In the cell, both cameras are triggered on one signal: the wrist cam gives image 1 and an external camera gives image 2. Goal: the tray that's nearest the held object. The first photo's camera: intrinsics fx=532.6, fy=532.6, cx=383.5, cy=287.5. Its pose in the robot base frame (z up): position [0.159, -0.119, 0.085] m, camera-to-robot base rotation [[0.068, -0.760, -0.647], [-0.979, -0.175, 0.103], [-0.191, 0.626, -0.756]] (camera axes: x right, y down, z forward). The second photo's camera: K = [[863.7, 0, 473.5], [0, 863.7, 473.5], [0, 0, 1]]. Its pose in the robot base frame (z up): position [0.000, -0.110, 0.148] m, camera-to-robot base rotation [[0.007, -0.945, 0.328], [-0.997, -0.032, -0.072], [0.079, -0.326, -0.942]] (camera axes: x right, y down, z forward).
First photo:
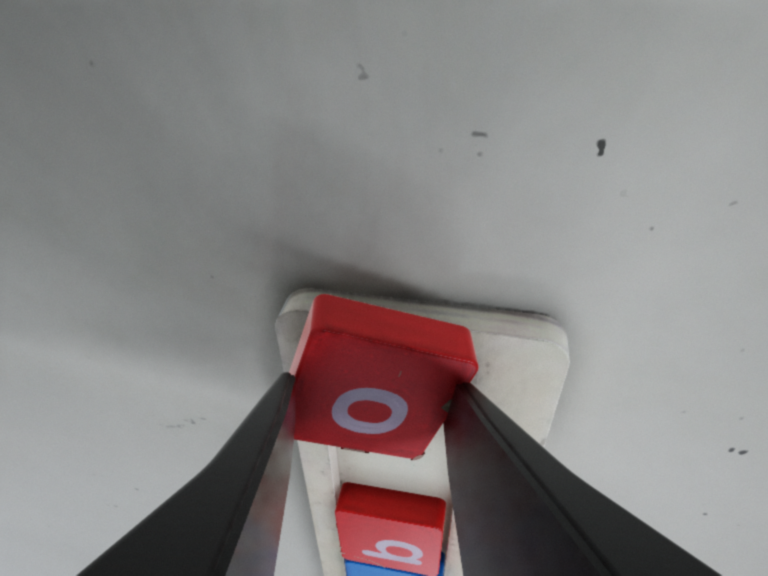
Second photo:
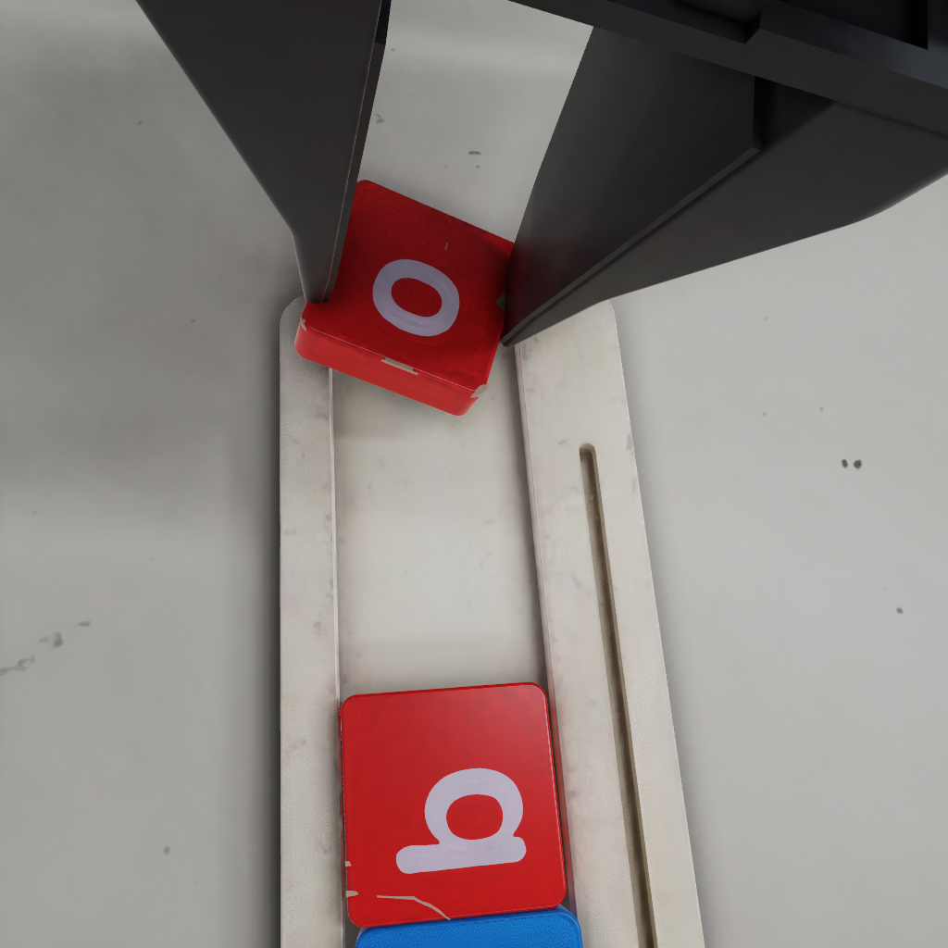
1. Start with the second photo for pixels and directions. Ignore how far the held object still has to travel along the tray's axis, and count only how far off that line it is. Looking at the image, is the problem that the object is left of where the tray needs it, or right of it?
It's left of it.
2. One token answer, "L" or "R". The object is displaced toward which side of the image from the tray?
L
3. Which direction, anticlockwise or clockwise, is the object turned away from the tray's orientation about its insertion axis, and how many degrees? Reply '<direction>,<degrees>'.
clockwise,19.6
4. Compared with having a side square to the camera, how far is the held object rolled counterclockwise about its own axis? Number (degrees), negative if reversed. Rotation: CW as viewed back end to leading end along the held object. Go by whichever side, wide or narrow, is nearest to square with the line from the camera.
4.6
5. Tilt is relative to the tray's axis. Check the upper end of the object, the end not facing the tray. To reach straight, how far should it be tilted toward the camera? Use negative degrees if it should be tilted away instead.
1.8°
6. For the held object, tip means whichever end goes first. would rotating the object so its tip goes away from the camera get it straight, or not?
yes
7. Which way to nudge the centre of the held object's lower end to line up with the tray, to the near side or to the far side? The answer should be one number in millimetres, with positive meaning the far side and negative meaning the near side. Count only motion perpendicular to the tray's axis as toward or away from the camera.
-31.3
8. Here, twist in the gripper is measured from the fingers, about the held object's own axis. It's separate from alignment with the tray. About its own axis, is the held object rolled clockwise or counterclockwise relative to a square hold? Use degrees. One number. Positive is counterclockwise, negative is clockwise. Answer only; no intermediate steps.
-12.9
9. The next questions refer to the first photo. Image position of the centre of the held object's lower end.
[372, 366]
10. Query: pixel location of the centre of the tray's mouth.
[392, 438]
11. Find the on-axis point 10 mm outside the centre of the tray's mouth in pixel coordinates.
[384, 474]
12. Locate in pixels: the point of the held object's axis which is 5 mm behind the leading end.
[372, 385]
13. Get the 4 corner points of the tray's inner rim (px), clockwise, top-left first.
[312, 328], [476, 350], [452, 519], [335, 498]
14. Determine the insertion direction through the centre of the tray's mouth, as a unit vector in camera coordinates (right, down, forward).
[0.19, -0.63, 0.76]
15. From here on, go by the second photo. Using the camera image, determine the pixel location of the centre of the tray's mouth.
[434, 493]
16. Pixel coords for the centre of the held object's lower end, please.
[406, 312]
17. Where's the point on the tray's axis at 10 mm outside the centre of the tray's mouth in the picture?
[436, 474]
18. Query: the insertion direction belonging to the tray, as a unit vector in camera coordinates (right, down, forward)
[-0.08, 0.33, 0.94]
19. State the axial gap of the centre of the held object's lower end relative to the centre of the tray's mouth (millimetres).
5.5
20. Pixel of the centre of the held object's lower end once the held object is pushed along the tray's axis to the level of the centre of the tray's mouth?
[406, 327]
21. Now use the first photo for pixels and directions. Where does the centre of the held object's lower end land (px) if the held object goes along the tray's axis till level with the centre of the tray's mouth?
[377, 347]
